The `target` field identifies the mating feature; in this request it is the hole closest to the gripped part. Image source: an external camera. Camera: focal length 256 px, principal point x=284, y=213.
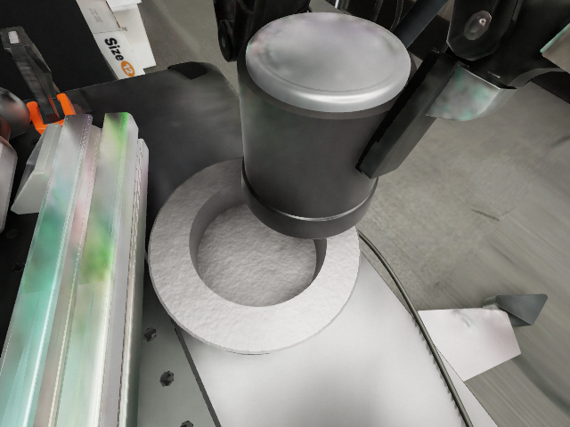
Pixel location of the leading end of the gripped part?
x=307, y=180
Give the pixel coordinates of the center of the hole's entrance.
x=260, y=235
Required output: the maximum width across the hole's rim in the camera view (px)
138 px
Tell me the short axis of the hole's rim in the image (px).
126 px
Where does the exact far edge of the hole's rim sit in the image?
x=274, y=182
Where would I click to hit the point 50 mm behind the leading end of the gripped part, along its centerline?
x=318, y=104
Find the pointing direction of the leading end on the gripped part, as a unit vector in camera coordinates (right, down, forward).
[-0.02, 0.51, 0.86]
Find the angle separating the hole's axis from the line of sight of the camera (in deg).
24°
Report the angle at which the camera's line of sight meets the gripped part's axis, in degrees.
39°
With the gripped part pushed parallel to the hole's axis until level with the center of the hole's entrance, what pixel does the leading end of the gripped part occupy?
x=301, y=197
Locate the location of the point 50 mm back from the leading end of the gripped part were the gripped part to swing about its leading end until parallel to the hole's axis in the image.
x=330, y=107
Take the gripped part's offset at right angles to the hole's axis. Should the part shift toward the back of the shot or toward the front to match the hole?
Toward the front
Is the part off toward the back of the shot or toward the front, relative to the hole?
Toward the back
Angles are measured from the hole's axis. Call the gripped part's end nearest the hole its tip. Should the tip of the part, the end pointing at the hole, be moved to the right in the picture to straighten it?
No
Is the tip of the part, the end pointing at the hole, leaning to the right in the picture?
Yes
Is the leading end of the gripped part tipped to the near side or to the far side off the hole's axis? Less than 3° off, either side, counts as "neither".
neither
